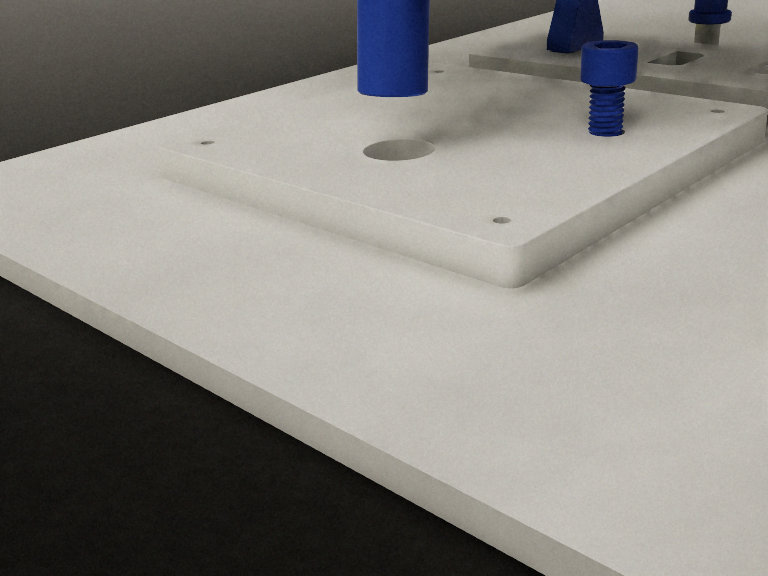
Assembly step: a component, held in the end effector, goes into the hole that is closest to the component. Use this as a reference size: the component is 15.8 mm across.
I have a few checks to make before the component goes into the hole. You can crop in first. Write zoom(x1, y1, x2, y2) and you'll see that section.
zoom(270, 0, 490, 220)
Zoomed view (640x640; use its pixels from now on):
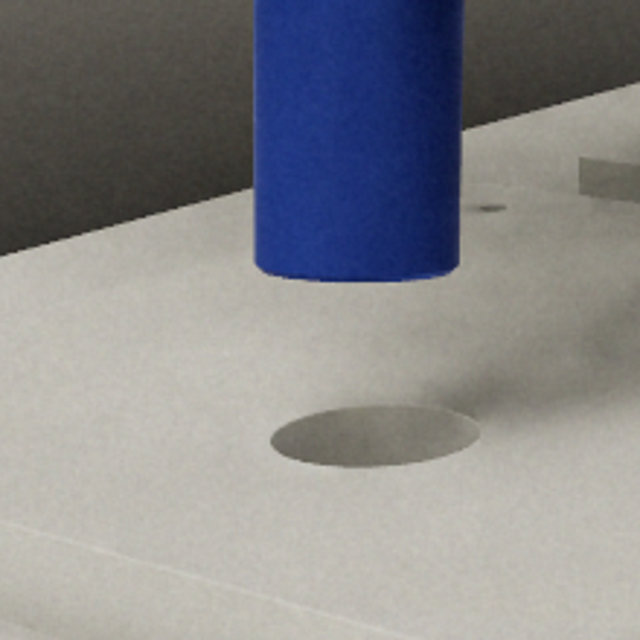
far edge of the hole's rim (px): (373,404)
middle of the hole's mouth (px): (375,433)
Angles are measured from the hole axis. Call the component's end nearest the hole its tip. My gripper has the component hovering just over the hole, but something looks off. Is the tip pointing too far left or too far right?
Too far left.
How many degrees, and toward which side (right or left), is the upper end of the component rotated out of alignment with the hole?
3° to the right
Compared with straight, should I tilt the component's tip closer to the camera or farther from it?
Farther from the camera.
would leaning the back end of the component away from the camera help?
no
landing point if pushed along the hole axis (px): (365,441)
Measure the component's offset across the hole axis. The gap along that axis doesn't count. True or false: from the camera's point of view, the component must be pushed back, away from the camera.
True
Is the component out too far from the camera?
No
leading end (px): (356,270)
